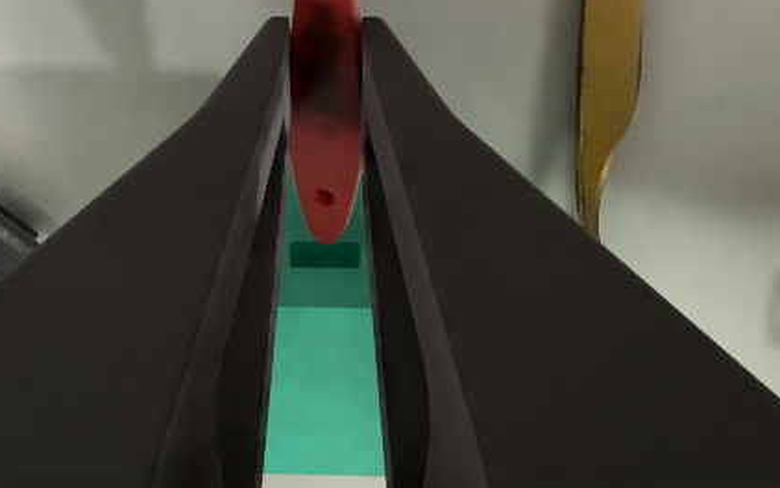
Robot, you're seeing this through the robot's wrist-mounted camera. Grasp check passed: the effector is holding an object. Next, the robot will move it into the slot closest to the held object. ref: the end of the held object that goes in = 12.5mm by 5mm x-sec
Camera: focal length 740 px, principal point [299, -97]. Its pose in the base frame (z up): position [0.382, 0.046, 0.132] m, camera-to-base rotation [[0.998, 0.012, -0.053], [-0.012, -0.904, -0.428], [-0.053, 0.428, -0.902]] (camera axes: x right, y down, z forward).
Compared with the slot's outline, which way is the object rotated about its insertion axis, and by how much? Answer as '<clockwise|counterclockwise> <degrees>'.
clockwise 14
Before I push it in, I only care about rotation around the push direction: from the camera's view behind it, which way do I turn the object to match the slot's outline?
Counterclockwise
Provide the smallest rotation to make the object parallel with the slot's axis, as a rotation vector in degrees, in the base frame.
[-8, 0, 0]
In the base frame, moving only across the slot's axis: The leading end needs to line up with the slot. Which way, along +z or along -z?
+z
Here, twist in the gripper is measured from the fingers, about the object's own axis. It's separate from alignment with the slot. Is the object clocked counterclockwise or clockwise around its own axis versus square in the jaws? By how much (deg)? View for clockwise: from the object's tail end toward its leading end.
14° clockwise
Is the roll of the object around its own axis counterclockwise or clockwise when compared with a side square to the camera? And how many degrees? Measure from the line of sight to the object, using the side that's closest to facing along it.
14° clockwise
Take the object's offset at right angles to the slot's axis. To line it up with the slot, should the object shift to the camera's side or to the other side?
the camera's side
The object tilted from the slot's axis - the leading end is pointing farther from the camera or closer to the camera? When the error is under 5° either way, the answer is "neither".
farther
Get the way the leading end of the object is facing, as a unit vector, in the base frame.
[0.00, -0.99, -0.14]
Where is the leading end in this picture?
[327, 234]
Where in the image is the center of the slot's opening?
[324, 254]
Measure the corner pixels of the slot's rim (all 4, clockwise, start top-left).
[289, 241], [359, 242], [361, 268], [288, 267]
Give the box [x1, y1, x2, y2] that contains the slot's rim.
[288, 241, 361, 268]
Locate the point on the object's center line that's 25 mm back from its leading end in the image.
[326, 145]
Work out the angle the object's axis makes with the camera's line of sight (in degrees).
32
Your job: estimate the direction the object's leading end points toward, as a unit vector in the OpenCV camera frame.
[0.02, 0.83, 0.55]
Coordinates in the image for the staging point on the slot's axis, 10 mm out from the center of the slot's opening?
[324, 214]
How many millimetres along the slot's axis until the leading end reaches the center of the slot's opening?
2.6 mm
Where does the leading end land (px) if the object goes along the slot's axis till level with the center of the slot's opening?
[327, 244]
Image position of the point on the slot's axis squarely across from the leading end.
[324, 244]
